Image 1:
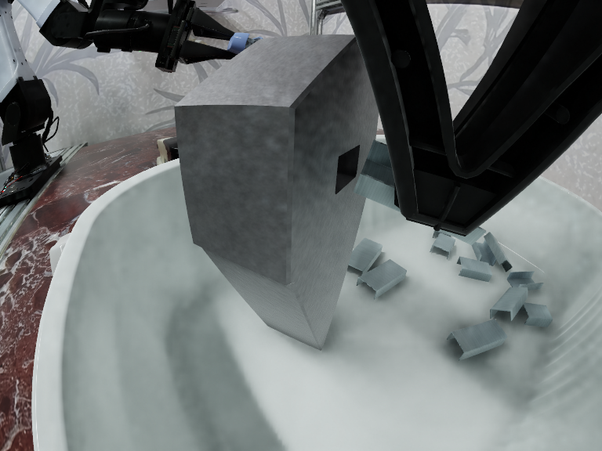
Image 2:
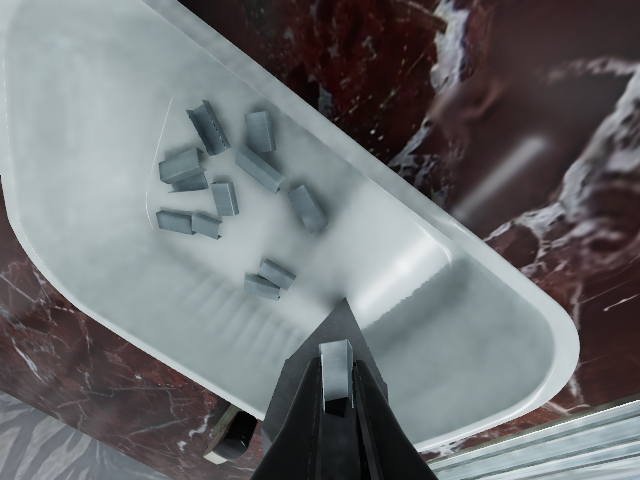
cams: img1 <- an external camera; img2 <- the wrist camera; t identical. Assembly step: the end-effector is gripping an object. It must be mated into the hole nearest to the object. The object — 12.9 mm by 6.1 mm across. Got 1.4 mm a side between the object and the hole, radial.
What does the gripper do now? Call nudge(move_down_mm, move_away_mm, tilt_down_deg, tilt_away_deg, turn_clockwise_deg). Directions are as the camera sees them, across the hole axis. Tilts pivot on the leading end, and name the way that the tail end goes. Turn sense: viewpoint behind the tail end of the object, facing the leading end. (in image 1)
nudge(1.3, 3.4, -10, -13, 22)
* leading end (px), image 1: (363, 165)
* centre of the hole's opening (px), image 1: (348, 167)
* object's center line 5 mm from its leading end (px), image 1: (384, 174)
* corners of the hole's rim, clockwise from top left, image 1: (338, 156), (360, 144), (356, 176), (334, 195)
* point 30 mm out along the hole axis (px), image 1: (474, 200)
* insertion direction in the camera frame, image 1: [-0.88, -0.27, 0.39]
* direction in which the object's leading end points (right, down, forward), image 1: [-0.91, -0.39, 0.14]
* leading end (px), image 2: (337, 404)
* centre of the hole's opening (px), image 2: (330, 402)
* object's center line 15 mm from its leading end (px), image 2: (336, 375)
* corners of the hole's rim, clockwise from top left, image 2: (315, 388), (348, 396), (346, 418), (311, 408)
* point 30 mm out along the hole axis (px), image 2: (337, 361)
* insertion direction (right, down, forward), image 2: [-0.07, 0.89, 0.45]
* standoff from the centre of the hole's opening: 4.3 mm
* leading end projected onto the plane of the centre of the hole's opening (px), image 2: (335, 409)
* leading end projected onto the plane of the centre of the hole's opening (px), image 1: (345, 161)
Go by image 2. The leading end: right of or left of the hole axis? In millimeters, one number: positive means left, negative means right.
-3.0
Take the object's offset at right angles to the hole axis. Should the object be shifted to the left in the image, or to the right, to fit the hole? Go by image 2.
It should be shifted to the left.
